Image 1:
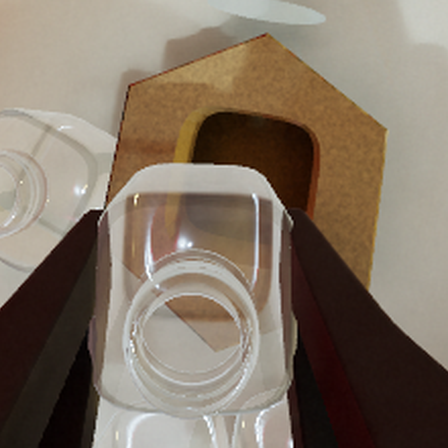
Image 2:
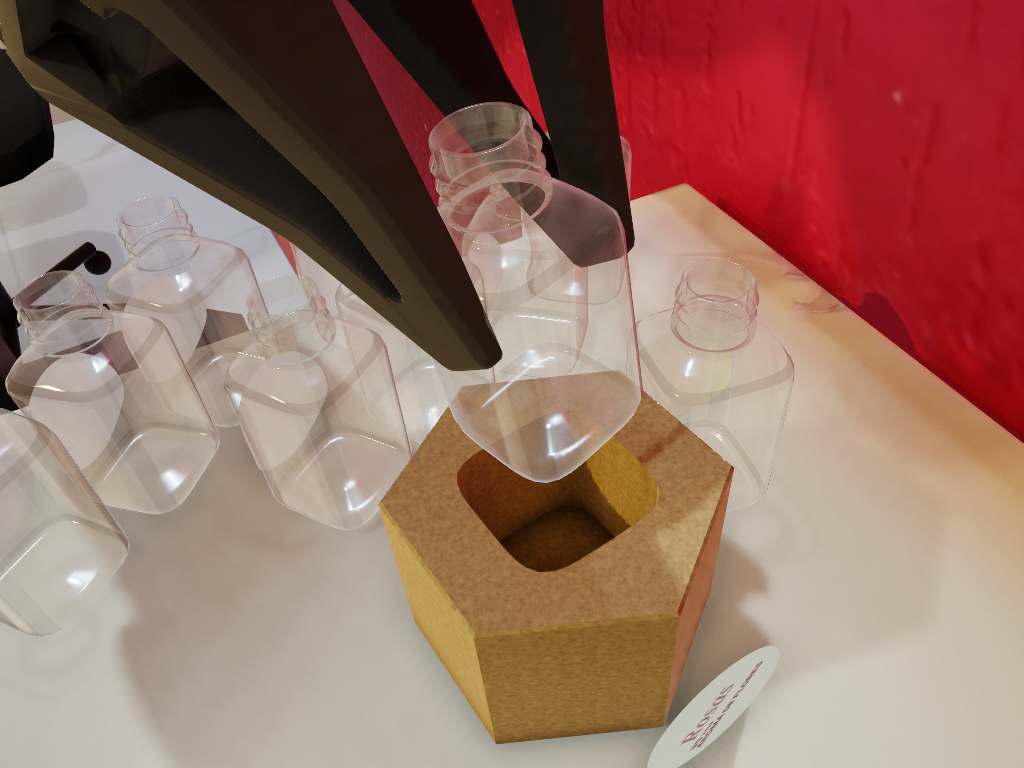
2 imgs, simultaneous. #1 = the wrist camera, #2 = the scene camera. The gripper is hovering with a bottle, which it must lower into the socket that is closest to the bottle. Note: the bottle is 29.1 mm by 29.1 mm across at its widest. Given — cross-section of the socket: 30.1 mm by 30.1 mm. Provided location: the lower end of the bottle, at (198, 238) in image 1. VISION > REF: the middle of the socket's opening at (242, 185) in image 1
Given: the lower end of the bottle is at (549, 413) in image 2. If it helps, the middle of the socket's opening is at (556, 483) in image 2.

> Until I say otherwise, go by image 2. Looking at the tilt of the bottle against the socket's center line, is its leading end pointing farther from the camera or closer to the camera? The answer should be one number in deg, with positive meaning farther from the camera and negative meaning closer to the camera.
1
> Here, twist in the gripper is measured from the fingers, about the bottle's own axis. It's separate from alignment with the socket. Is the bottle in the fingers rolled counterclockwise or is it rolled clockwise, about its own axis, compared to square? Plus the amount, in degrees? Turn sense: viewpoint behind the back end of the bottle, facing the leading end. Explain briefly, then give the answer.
Across its leading end, its midline runs from (495, 460) to (599, 370)
Square in the fingers, that would run from (496, 461) to (598, 369)
So it's rolled about 1° clockwise
So: 1 deg clockwise
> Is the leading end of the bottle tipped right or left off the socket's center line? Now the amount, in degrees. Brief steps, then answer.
Leading end at (549, 413)
50 mm back along its center line: (493, 185)
If it were straight, that would be at (535, 175)
The difference has a component of 42.9 px left
At about 7.0 px/mm, that's 42.9 / 7.0 = 6.1 mm
Its back end leans asin(6.1 / 50) = 7° that way, so its leading end points right
So: 7 deg right
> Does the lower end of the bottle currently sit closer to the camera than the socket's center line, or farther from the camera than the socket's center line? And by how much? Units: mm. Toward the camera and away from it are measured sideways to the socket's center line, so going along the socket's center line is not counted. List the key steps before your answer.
Leading end at (549, 413), socket at (556, 483)
Gap along the axis ≈ 4.6 mm
Pushed straight in, it lands at (550, 430)
Its miss has a component of 54.0 px farther from the camera
Scale that way ≈ 4.17 px/mm
Offset = 54.0 / 4.17 = 12.9 mm
So: 12.9 mm farther
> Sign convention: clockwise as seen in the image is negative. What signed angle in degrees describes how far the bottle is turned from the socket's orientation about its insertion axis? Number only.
8
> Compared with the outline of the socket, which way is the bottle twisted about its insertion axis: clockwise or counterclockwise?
It's twisted counterclockwise.
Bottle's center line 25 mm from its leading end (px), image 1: (196, 271)
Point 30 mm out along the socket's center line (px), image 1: (232, 197)
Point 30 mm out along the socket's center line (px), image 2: (550, 362)
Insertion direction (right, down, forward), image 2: [0.07, 0.71, 0.70]
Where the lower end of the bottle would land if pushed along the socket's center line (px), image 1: (201, 235)
